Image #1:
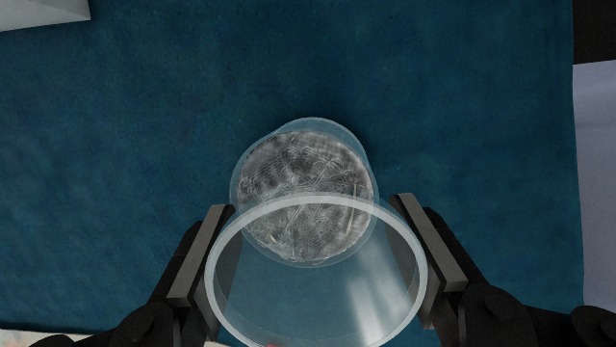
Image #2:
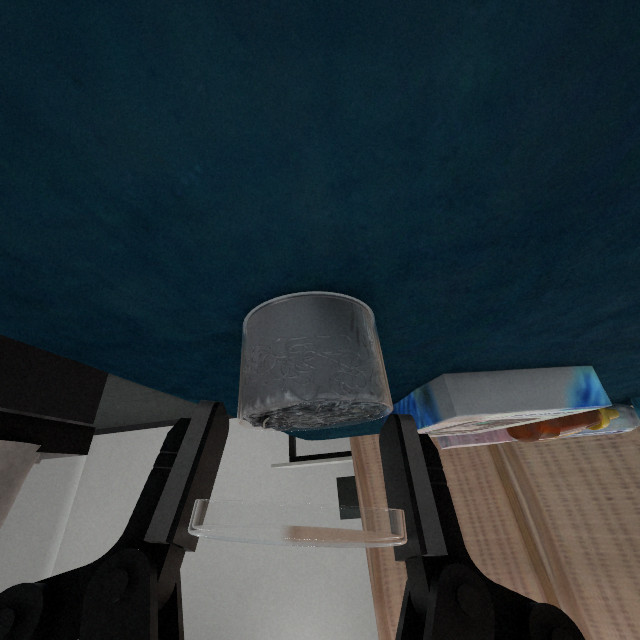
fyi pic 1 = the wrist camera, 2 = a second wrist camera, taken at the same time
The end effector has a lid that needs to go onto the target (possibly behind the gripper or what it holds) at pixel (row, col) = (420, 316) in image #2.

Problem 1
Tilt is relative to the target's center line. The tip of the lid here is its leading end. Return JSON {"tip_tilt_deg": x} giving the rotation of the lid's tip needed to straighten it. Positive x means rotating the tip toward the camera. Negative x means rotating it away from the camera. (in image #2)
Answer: {"tip_tilt_deg": 6}
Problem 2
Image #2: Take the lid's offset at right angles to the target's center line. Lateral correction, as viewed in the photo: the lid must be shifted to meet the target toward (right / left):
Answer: Right
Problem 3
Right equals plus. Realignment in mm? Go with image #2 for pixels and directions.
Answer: 6.9 mm
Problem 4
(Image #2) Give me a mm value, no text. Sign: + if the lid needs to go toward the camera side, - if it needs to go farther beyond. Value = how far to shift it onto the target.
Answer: -10.4
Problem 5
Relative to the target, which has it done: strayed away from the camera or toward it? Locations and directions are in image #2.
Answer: toward
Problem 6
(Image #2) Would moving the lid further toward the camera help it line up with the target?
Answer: No
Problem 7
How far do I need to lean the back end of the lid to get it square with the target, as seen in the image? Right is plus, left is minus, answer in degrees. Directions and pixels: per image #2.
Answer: 7°
